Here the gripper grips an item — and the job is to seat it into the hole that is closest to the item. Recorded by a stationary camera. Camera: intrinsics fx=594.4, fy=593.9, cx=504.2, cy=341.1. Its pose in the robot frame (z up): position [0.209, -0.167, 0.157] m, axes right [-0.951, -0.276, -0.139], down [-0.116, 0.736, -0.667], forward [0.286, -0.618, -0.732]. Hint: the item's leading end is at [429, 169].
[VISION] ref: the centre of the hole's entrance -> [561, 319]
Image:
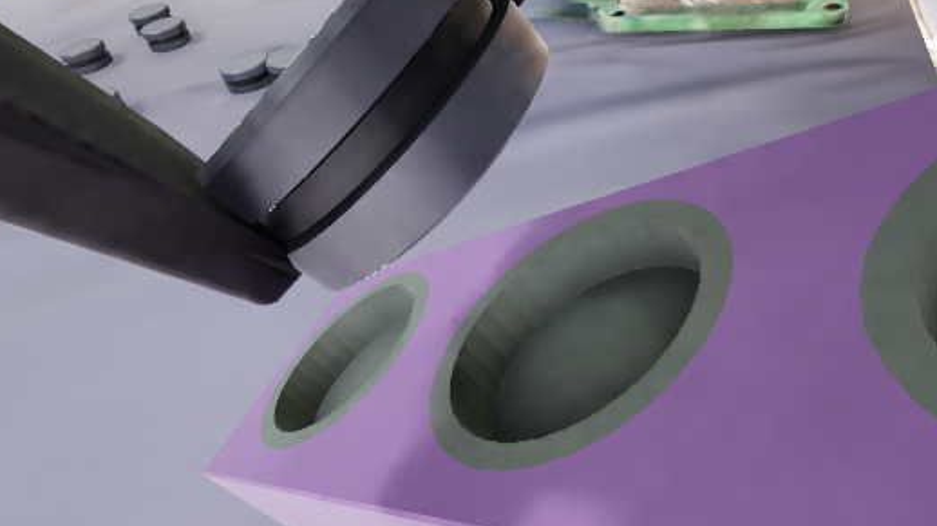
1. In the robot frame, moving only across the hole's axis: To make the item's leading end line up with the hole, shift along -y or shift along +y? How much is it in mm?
-y, 2 mm

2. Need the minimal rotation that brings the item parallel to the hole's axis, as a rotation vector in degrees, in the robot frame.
[4, -4, -2]

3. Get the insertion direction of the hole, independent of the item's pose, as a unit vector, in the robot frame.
[-0.50, 0.00, -0.87]

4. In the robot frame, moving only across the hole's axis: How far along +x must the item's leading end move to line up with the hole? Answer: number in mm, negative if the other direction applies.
1

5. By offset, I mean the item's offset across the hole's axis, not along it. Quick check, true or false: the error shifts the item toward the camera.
True

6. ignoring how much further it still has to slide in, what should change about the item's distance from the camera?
make it farther

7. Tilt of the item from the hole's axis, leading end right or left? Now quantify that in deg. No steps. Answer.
Right, 6 deg

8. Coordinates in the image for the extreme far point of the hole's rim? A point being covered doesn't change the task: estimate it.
[521, 271]

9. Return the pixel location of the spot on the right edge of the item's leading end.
[542, 47]

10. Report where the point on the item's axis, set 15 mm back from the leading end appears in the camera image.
[312, 56]

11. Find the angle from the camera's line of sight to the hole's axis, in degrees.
58 deg

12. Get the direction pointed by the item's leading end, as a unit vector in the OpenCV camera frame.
[0.66, 0.56, 0.50]

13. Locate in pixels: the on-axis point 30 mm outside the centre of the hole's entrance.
[406, 133]

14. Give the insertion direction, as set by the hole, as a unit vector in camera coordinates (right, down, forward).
[0.59, 0.64, 0.49]

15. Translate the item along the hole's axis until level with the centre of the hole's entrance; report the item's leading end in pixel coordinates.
[564, 329]
